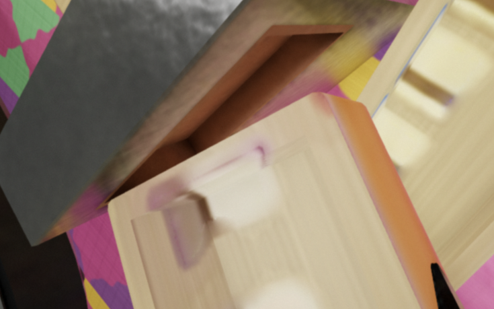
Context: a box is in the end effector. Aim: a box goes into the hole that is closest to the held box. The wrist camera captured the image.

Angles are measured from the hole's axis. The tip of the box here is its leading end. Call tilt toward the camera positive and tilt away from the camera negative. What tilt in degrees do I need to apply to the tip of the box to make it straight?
+3°
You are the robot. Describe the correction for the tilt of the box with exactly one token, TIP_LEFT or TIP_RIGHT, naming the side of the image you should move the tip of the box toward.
TIP_LEFT
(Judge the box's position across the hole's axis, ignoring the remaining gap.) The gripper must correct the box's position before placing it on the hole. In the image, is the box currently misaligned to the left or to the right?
To the left
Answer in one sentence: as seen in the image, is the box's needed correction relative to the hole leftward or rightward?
Its needed correction is rightward.
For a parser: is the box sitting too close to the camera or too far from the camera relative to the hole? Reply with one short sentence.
It is too far from the camera.
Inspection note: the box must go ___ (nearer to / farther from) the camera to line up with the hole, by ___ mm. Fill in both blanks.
Nearer to, 3 mm
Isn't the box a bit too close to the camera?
No
